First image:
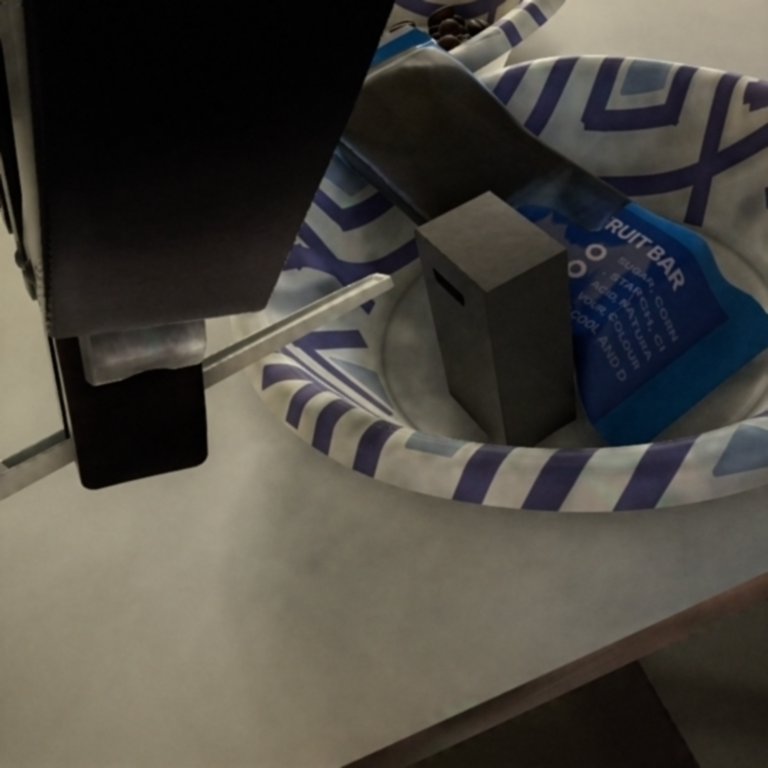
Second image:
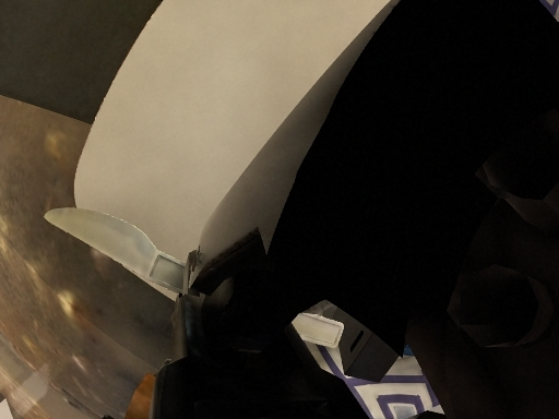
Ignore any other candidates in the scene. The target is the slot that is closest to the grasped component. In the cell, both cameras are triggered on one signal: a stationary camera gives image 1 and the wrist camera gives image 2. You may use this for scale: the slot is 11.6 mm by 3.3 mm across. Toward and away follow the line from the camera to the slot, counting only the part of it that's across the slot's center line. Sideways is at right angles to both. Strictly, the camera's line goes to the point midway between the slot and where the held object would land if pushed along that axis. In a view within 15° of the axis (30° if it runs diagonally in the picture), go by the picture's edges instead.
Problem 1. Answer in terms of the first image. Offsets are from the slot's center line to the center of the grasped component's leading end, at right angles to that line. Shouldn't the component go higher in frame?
No
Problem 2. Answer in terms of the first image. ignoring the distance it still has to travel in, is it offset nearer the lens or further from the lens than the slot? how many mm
nearer the lens, 1.2 mm
